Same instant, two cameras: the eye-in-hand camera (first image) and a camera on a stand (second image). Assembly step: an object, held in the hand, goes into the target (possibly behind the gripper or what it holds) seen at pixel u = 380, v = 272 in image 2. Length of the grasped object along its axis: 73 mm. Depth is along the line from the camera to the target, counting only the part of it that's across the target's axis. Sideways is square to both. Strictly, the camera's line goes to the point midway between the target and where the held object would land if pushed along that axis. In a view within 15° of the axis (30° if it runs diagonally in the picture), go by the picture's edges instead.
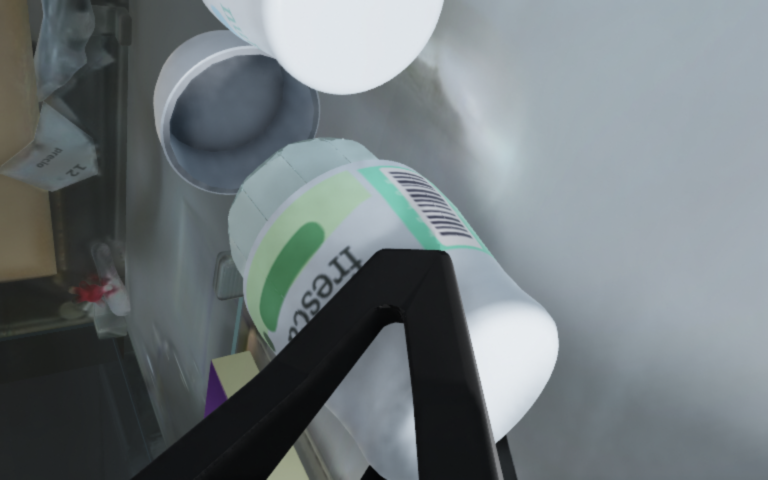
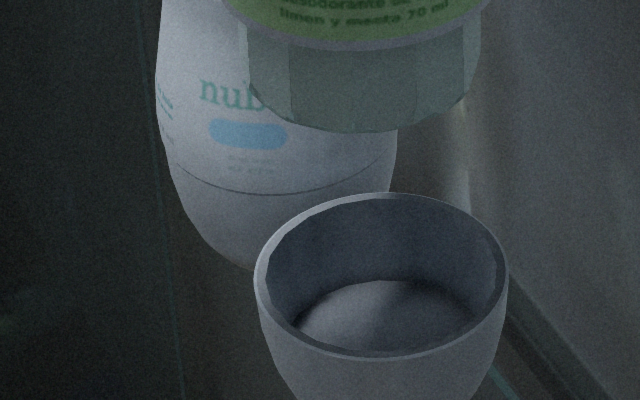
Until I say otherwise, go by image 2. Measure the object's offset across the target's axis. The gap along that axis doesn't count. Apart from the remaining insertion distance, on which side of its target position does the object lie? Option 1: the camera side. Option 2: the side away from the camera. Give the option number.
2
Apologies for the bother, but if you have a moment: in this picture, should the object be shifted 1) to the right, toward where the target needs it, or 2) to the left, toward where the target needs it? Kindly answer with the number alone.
1
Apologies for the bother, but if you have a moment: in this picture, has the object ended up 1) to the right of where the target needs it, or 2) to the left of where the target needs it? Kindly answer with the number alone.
2
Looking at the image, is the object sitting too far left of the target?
Yes
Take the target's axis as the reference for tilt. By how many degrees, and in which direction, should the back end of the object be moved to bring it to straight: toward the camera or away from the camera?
3.5°, toward the camera
